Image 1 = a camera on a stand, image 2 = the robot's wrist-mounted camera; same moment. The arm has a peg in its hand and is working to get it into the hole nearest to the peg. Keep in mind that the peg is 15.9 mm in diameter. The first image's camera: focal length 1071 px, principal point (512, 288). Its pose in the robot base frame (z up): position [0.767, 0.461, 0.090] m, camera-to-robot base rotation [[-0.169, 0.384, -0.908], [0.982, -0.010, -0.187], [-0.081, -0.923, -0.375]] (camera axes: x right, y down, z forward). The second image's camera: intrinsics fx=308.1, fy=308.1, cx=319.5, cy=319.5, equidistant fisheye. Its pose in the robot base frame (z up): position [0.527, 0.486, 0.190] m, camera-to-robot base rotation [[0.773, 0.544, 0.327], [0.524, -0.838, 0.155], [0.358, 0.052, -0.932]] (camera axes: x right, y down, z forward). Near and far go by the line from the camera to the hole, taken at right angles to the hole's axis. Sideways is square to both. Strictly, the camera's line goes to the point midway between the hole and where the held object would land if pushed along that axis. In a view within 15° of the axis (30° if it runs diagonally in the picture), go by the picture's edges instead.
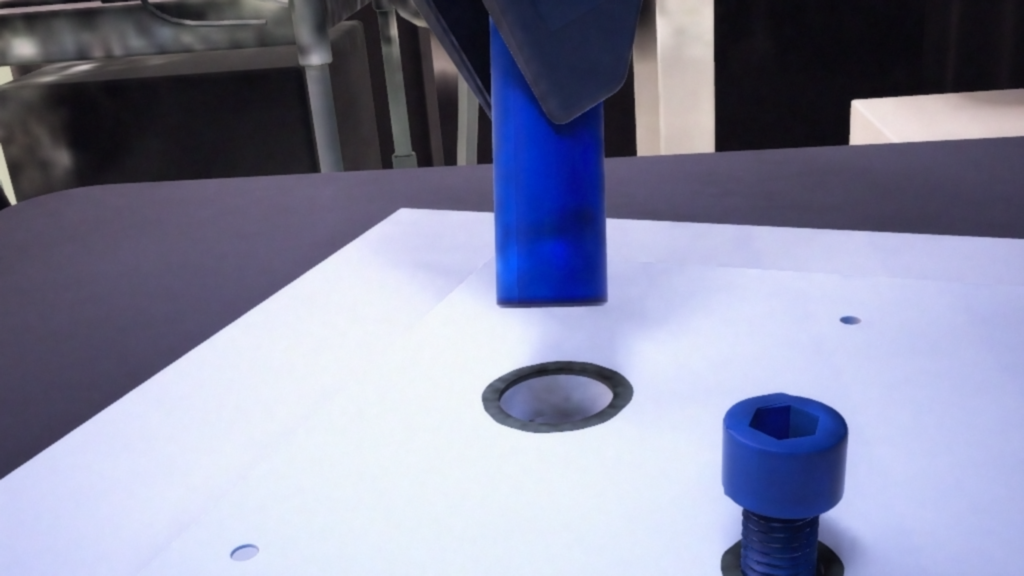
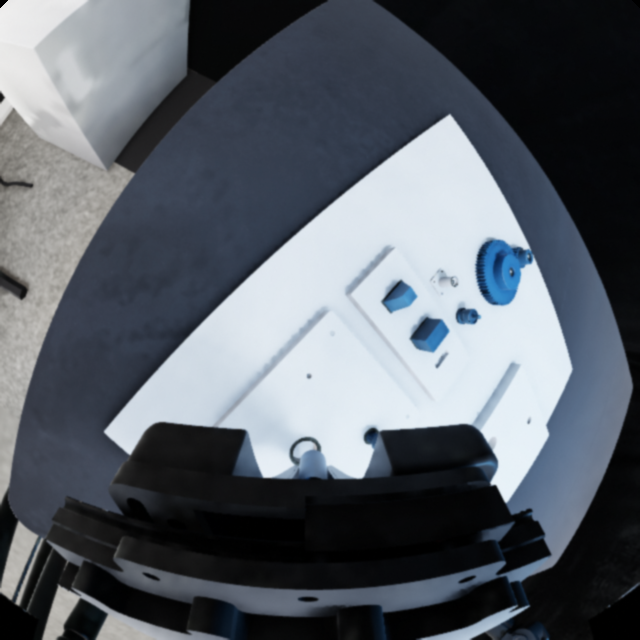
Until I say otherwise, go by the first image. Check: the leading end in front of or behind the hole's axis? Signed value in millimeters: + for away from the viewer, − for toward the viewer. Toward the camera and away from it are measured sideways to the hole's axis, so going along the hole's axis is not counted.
0.0

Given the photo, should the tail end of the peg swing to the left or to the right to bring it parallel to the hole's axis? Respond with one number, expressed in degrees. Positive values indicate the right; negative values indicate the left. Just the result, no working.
-3

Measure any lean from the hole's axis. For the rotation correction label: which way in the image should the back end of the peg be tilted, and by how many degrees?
Left, 3°

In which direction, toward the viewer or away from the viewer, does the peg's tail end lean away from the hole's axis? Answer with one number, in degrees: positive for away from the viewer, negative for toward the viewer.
23
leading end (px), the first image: (552, 306)
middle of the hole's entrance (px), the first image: (555, 394)
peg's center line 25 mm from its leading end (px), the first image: (547, 132)
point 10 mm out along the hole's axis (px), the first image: (551, 333)
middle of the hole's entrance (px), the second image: (305, 452)
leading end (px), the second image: (313, 461)
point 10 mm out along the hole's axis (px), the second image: (310, 459)
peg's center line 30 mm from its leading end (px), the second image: (313, 478)
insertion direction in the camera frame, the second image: [-0.36, -0.05, 0.93]
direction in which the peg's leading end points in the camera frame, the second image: [-0.02, 0.15, 0.99]
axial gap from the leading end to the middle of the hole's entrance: 14.1 mm
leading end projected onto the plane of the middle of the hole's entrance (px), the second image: (305, 451)
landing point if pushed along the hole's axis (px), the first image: (558, 394)
